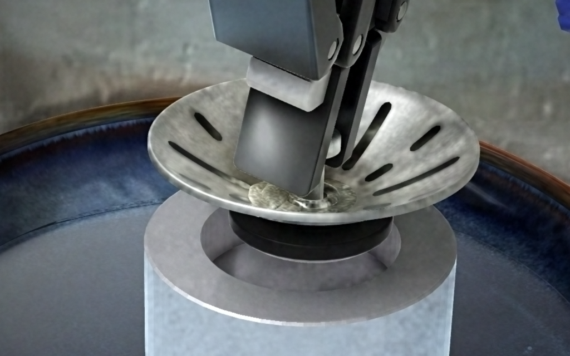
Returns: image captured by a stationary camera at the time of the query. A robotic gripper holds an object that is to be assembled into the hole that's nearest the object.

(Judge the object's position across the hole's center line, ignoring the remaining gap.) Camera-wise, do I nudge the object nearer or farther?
farther
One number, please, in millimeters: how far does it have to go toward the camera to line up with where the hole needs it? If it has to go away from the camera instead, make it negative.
-1 mm
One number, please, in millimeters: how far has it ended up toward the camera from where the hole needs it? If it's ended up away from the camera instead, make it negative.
+1 mm
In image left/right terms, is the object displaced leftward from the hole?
No
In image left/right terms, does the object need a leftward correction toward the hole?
Yes
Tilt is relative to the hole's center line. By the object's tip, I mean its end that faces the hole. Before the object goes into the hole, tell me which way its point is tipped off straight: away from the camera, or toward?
Toward
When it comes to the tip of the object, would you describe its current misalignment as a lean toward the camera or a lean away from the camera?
Toward
